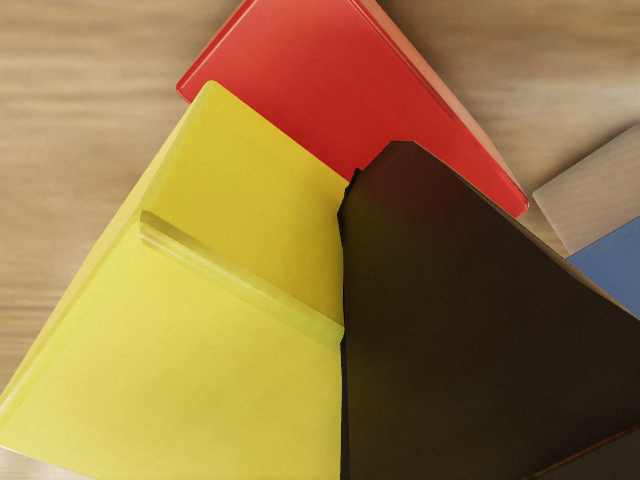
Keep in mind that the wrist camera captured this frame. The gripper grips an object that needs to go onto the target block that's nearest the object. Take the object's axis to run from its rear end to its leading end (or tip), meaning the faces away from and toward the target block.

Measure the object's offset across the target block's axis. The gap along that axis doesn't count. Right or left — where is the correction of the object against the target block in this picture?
Right
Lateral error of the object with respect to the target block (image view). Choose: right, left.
Left
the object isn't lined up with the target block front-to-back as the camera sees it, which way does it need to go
forward, toward the camera
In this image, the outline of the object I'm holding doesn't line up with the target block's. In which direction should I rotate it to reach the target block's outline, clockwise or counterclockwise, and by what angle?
Clockwise, 6°.
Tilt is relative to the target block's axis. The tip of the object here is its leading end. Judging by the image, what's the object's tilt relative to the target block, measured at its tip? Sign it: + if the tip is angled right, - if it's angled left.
-2°
